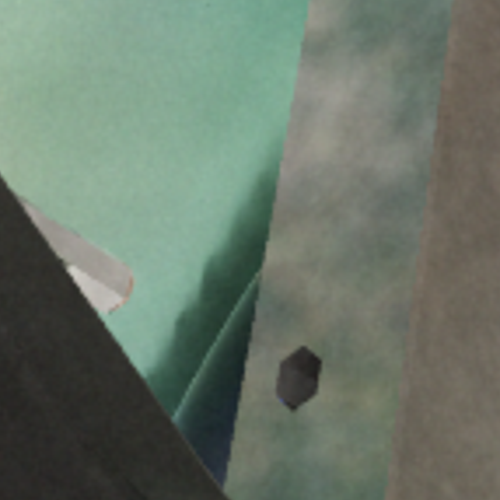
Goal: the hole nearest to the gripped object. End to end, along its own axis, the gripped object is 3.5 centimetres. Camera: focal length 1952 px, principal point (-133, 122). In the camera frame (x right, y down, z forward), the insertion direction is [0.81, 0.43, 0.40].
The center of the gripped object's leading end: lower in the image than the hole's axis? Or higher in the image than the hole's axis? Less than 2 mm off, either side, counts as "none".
none
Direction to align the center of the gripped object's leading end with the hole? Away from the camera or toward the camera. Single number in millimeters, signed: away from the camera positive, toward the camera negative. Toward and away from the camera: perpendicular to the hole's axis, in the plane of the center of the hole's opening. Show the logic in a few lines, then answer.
Leading end at (123, 292), hole at (298, 378)
Gap along the axis ≈ 17.3 mm
Pushed straight in, it lands at (316, 391)
Its miss has a component of 22.1 px toward the camera
Scale that way ≈ 9.25 px/mm
Offset = 22.1 / 9.25 = 2.4 mm
So: +2.4
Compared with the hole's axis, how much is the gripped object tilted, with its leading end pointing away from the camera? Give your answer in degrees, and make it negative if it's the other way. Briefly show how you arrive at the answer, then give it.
Leading end at (123, 292)
10 mm back along its center line: (1, 216)
If it were straight, that would be at (2, 230)
The difference has a component of 9.1 px away from the camera
At about 7.53 px/mm, that's 9.1 / 7.53 = 1.2 mm
Its back end leans asin(1.2 / 10) = 7° that way, so its leading end points toward the camera
So: -7
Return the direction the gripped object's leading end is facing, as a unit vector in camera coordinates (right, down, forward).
[0.81, 0.51, 0.28]
